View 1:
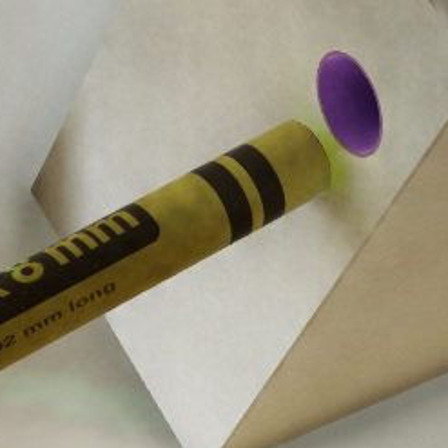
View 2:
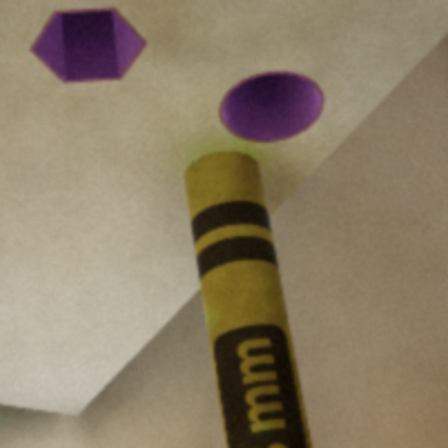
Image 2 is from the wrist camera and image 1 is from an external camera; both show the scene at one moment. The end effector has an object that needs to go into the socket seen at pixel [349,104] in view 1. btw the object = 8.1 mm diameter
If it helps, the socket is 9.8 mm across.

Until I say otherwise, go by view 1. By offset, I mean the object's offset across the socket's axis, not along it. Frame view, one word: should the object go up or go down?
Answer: up

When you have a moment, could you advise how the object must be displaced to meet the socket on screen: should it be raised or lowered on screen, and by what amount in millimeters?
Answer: Raised, 3 mm

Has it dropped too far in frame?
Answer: Yes

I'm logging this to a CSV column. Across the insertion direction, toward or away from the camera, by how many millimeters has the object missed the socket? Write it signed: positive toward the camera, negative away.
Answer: -9

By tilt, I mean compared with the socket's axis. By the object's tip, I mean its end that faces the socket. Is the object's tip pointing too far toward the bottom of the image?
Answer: No

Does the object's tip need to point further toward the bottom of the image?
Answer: Yes

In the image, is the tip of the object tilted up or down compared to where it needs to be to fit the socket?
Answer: up

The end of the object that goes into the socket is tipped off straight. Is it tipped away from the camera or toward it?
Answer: toward

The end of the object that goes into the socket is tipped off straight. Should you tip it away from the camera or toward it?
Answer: away

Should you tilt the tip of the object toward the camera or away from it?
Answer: away
